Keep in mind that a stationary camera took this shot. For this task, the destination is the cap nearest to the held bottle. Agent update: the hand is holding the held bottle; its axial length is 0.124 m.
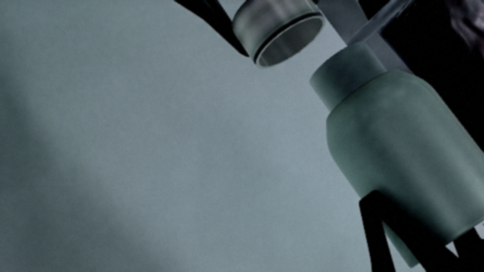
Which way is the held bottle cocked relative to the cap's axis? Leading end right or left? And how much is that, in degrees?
1° left

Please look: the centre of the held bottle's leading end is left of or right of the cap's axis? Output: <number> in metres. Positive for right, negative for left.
0.0161

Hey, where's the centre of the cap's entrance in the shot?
(290, 42)

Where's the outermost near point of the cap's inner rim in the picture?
(282, 32)

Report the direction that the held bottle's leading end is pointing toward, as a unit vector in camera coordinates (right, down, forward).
[-0.54, -0.80, 0.27]

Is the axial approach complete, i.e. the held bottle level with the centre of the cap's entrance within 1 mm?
no

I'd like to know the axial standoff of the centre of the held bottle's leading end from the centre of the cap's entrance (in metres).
0.0278

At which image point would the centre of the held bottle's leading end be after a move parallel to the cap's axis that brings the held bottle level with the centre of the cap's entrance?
(312, 28)

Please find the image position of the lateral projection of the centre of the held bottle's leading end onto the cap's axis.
(315, 78)
